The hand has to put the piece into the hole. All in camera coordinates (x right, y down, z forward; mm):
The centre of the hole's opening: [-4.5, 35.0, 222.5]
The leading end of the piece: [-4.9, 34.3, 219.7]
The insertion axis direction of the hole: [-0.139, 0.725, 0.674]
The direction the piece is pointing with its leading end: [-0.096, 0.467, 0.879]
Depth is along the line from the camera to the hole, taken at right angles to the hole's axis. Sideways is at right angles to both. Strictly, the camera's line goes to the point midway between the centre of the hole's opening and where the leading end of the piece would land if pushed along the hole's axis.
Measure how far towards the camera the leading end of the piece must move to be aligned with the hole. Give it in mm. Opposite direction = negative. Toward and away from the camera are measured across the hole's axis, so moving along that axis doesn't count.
-1.6

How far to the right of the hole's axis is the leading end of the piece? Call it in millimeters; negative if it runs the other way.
-0.5

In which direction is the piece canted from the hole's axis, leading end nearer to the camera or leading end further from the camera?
further
